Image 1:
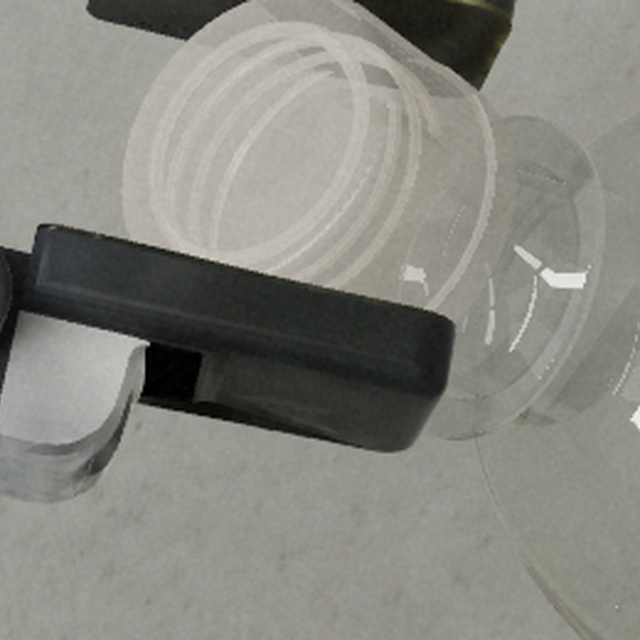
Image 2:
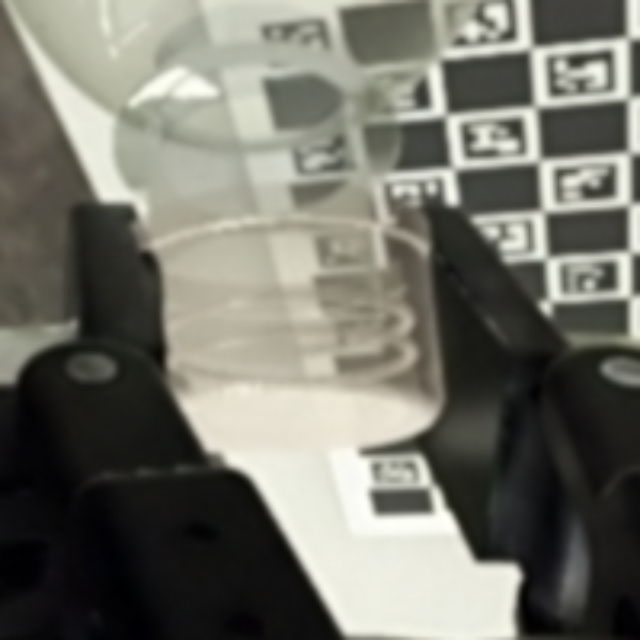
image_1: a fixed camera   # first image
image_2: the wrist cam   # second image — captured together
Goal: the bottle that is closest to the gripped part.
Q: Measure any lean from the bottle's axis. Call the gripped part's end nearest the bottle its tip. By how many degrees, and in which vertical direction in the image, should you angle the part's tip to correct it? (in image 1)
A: 9.5° up
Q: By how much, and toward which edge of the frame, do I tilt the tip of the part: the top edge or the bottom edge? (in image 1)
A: 9.5° toward the top edge
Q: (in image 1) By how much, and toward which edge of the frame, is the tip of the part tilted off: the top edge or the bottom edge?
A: 9.5° toward the bottom edge
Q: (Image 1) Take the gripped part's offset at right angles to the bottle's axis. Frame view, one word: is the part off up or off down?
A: up
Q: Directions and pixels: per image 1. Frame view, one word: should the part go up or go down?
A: down
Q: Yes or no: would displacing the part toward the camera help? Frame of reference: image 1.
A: Yes
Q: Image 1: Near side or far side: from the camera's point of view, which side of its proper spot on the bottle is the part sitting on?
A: Far side
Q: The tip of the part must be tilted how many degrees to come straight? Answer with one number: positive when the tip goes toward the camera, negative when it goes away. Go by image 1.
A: +14.5°
